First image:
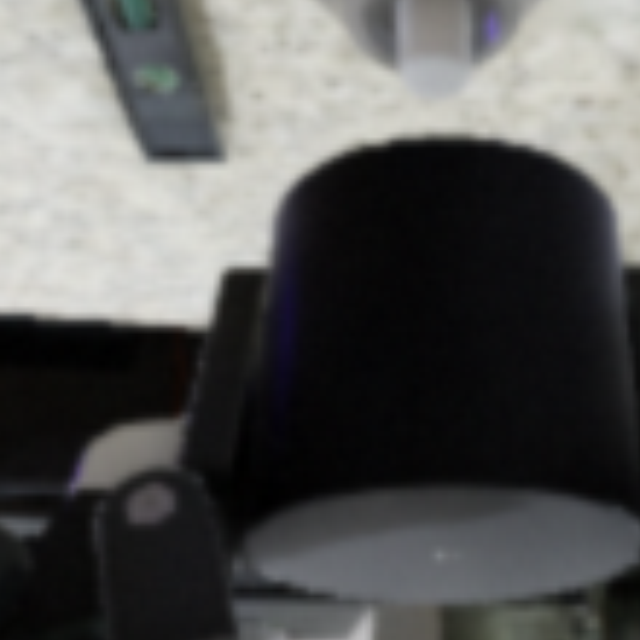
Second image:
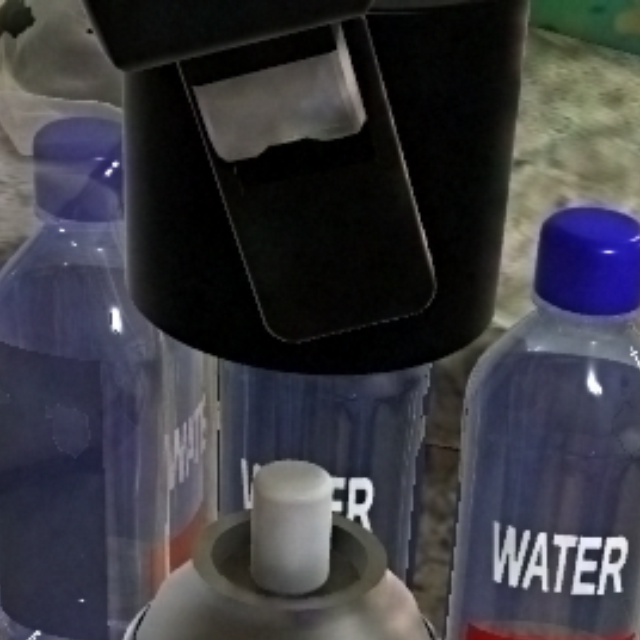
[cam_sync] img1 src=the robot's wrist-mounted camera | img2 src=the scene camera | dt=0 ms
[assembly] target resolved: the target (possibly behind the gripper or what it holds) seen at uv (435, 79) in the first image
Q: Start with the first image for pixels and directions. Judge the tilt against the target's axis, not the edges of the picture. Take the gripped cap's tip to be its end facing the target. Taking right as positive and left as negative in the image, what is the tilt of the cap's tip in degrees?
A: 1.9°
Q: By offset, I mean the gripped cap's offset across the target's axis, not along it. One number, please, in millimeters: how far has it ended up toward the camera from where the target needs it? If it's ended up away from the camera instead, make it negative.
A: -2 mm
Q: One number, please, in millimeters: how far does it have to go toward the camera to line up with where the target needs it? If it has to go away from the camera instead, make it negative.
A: +2 mm
